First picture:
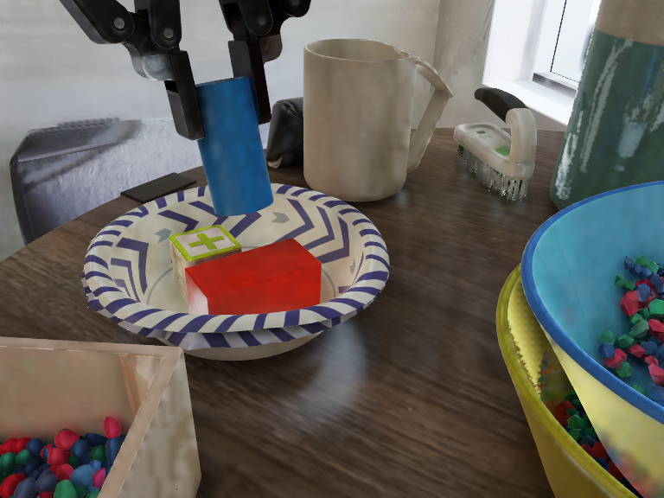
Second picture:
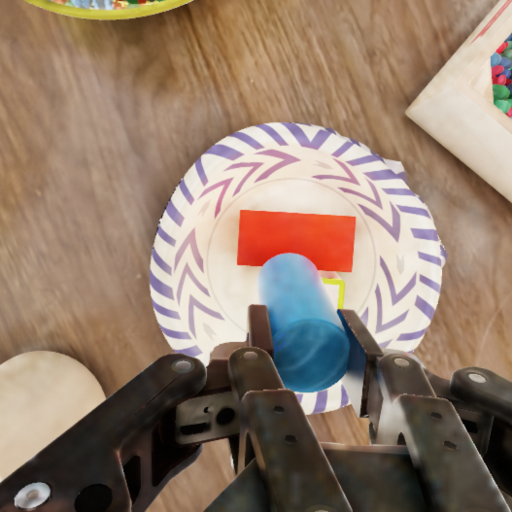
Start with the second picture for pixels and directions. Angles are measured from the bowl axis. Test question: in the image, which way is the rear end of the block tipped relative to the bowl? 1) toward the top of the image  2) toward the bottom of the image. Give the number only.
2
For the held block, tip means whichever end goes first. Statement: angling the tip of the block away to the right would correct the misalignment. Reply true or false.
true
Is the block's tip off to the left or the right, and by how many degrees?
The left, 3°
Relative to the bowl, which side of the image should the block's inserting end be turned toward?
Right
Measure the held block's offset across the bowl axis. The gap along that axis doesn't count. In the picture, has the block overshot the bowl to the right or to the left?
It has overshot to the left.
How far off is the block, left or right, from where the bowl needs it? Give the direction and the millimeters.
3 mm left
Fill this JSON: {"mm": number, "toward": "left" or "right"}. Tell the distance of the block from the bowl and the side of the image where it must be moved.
{"mm": 3, "toward": "right"}
